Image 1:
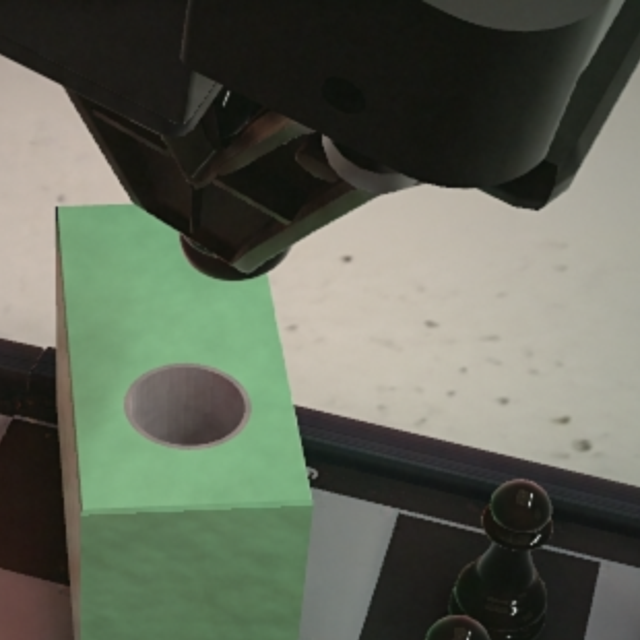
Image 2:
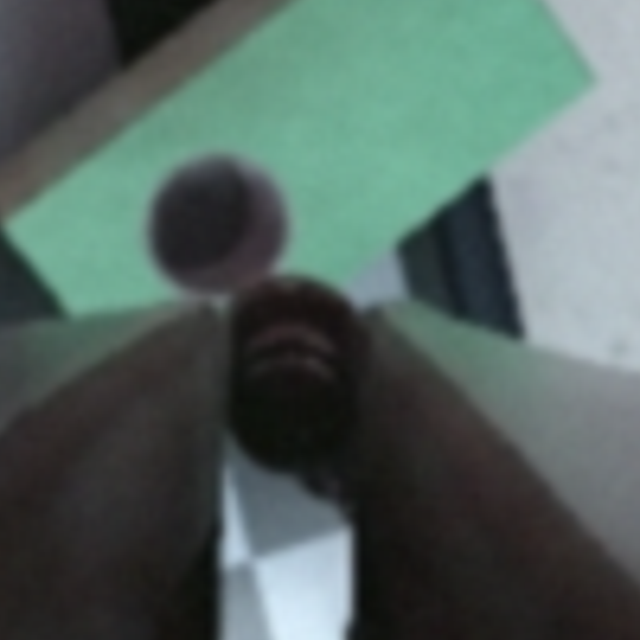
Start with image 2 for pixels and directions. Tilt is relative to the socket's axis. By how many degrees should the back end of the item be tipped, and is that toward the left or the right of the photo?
15.1°, toward the right.
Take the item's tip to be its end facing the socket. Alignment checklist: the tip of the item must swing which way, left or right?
left
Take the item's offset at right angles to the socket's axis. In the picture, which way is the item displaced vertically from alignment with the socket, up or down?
Down
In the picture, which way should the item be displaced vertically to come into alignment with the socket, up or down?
Up
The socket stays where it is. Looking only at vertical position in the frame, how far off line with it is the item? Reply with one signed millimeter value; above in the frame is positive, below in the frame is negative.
-5 mm
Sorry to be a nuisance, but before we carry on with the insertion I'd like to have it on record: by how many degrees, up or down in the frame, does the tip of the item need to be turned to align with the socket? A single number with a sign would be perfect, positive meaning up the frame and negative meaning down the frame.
+2.4°
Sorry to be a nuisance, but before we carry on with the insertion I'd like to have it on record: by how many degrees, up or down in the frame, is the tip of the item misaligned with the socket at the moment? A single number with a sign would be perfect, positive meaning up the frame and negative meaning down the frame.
-2.4°
